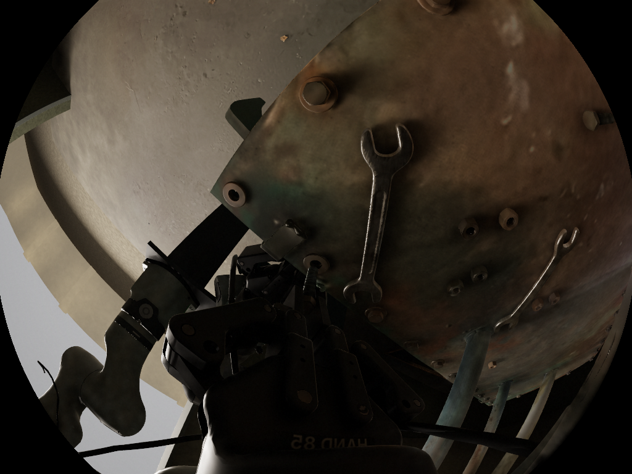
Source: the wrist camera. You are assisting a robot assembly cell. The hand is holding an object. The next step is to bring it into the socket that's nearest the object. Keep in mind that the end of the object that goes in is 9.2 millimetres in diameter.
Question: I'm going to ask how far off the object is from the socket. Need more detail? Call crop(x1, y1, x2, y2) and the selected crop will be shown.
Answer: crop(280, 240, 380, 340)
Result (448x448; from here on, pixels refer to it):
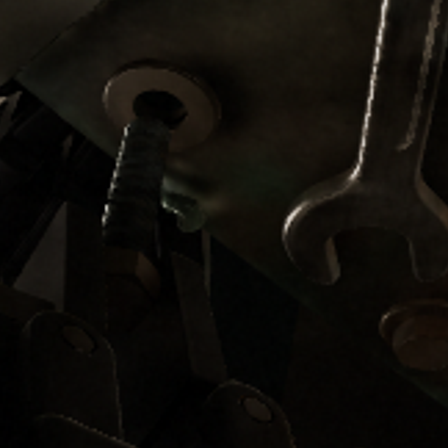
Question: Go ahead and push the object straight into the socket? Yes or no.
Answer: No. Tilt the object's rear end 4 deg left and 9 deg farther from the camera, pivoting on its leading end. Shift the object 1 mm right and 2 mm closer to the camera. Then slide it straight in.
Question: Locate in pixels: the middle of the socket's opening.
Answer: (160, 110)
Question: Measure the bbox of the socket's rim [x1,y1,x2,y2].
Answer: [132, 89, 187, 130]
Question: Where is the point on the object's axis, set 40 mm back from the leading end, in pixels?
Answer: (116, 276)
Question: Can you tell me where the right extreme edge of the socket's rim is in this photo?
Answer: (186, 119)
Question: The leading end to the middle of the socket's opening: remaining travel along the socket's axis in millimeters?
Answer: 5 mm
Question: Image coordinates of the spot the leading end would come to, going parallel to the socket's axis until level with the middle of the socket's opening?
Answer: (154, 116)
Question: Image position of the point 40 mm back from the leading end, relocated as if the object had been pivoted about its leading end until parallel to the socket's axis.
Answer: (92, 293)
